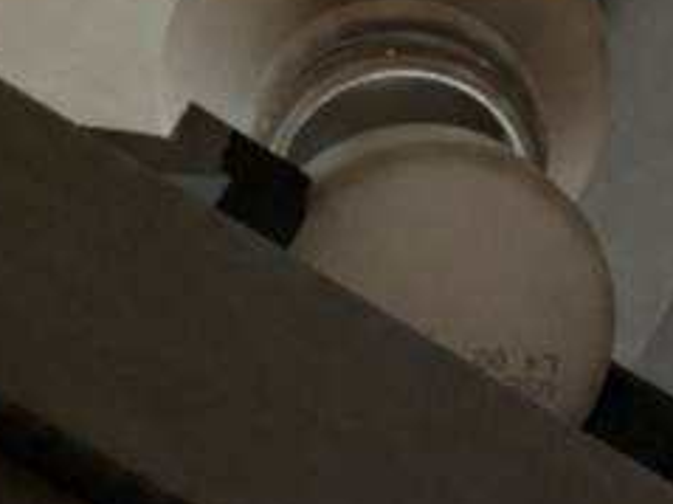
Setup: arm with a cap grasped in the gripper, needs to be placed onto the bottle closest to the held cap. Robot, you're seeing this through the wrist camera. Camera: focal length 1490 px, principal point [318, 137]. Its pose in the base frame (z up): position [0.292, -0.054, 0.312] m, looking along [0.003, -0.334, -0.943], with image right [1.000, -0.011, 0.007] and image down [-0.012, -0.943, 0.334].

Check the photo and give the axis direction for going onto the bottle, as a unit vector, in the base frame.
[0.00, 0.00, -1.00]

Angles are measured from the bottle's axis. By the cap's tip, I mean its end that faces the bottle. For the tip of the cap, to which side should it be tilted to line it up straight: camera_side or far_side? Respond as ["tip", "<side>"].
["tip", "camera_side"]

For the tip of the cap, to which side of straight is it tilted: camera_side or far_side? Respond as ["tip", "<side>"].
["tip", "far_side"]

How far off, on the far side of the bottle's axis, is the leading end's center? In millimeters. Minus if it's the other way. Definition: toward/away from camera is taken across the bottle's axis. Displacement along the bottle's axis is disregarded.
3.9

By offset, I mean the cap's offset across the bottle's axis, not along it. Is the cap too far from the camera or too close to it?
Too far from the camera, by 3.9 mm.

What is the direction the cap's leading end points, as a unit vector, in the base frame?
[-0.06, -0.21, -0.98]

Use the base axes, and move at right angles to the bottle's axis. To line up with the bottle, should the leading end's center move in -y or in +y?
+y

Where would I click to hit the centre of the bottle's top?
[401, 193]

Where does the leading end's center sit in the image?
[417, 299]

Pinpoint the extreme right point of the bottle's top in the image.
[537, 171]

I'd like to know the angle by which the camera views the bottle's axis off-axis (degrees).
22 degrees

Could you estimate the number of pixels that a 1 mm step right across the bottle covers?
8.2

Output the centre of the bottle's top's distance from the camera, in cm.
18.2 cm

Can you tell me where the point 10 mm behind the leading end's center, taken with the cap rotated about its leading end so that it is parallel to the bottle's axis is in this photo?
[424, 342]

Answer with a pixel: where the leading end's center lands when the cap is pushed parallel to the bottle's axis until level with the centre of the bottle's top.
[405, 222]
